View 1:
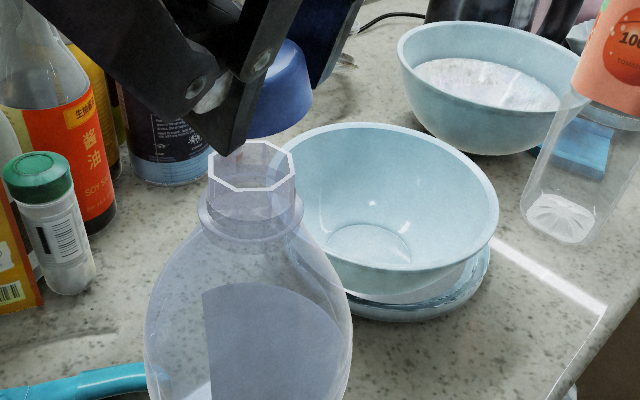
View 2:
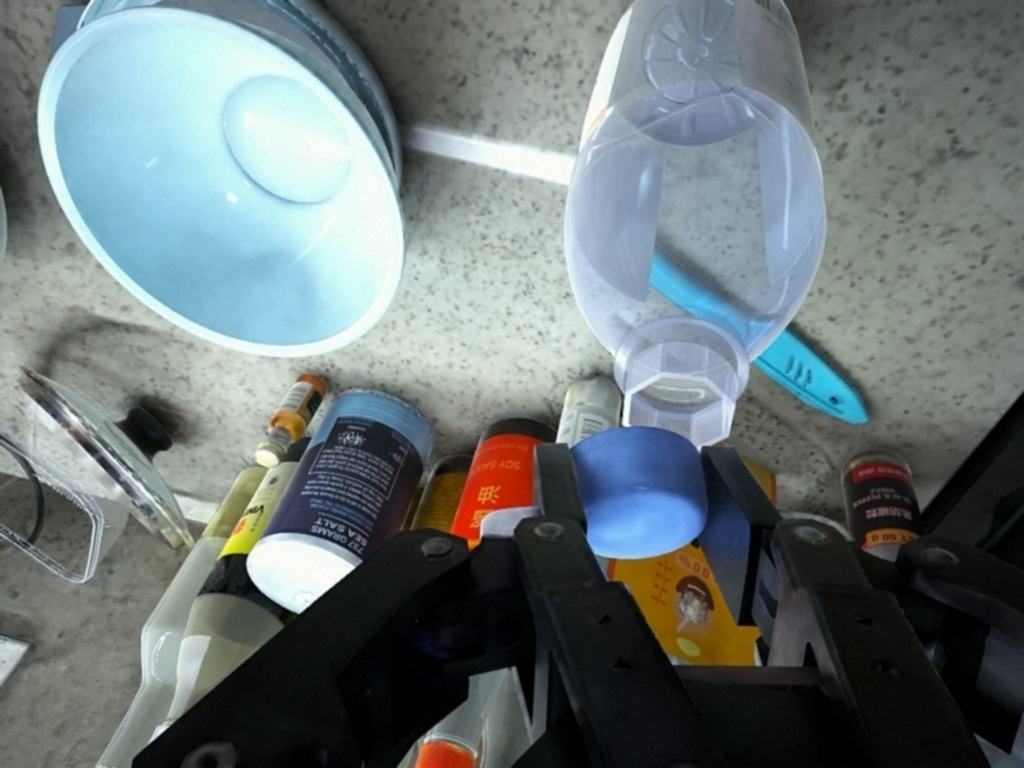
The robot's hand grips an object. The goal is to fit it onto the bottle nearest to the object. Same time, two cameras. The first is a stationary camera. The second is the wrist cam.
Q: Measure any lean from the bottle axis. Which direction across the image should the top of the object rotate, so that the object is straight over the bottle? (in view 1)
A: Right
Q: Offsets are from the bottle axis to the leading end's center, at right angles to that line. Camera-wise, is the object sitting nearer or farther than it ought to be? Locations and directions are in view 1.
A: farther
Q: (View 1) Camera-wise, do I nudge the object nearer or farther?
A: nearer
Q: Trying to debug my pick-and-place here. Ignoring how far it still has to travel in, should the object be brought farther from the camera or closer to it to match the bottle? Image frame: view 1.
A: Closer
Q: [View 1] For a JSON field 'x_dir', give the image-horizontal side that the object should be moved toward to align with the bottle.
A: left
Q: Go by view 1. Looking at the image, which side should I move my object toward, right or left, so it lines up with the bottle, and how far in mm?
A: Left, 2.1 mm
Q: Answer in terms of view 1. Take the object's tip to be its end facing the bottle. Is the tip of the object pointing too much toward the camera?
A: No
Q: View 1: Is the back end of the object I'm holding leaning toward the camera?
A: Yes.
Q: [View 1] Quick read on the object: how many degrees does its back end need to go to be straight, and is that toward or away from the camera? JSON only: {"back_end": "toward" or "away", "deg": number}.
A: {"back_end": "away", "deg": 3.9}
